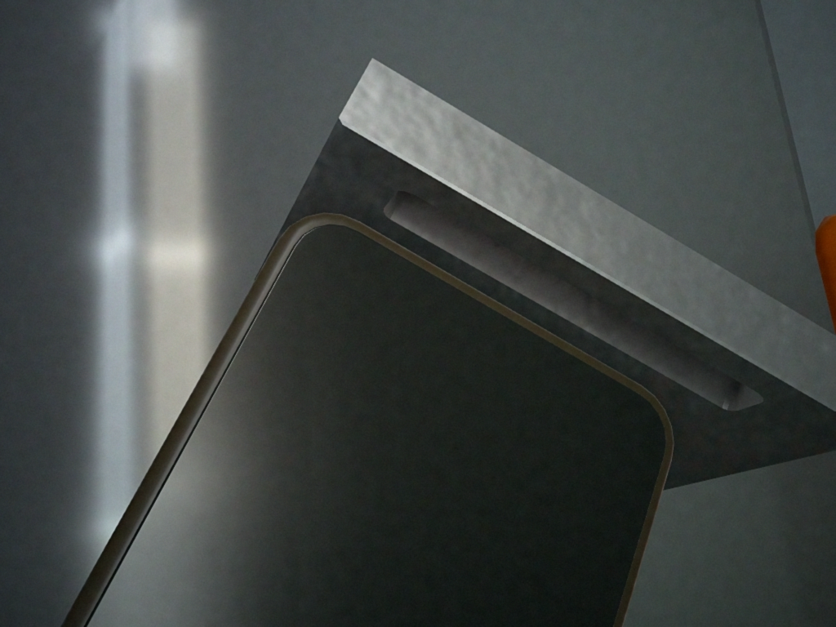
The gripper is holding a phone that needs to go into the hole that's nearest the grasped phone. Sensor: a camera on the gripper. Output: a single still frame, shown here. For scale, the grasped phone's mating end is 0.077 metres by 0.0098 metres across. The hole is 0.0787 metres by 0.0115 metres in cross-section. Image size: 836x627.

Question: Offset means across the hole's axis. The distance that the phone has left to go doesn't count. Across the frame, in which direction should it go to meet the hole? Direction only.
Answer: right
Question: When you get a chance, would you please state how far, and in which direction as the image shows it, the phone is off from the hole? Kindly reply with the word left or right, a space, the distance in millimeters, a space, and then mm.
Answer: left 12.8 mm
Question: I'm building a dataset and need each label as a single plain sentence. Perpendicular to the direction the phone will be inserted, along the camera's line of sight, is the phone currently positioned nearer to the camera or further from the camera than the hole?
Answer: It is positioned nearer to the camera.
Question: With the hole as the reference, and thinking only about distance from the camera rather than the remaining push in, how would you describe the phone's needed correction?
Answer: Further from the camera
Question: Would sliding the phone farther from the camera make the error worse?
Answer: No
